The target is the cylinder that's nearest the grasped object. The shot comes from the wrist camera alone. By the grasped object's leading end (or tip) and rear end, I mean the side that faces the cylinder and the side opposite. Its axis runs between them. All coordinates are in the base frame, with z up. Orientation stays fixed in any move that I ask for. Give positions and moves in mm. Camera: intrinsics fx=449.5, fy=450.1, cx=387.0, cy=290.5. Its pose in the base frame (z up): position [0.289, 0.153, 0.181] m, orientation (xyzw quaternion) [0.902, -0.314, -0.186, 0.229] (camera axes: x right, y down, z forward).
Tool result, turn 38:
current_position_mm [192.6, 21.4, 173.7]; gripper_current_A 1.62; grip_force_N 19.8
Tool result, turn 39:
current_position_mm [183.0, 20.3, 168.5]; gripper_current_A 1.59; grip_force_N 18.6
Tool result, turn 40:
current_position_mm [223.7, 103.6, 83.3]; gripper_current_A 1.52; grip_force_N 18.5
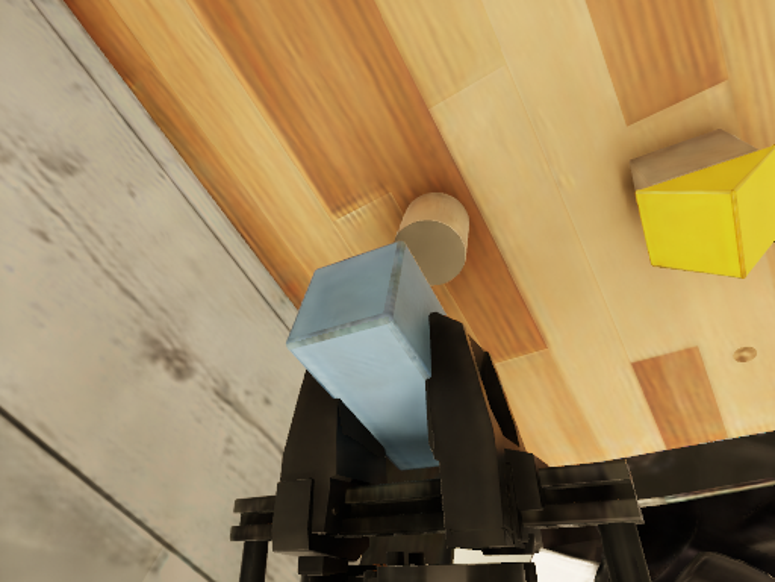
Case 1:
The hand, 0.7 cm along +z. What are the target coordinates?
[223.7, 103.6, 90.3]

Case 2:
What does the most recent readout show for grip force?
18.5 N

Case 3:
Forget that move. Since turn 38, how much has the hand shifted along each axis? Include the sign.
[31.1, 82.2, -90.4]

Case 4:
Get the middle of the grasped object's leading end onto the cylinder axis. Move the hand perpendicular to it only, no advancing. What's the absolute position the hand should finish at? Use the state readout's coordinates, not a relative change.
[225.6, 103.9, 83.3]
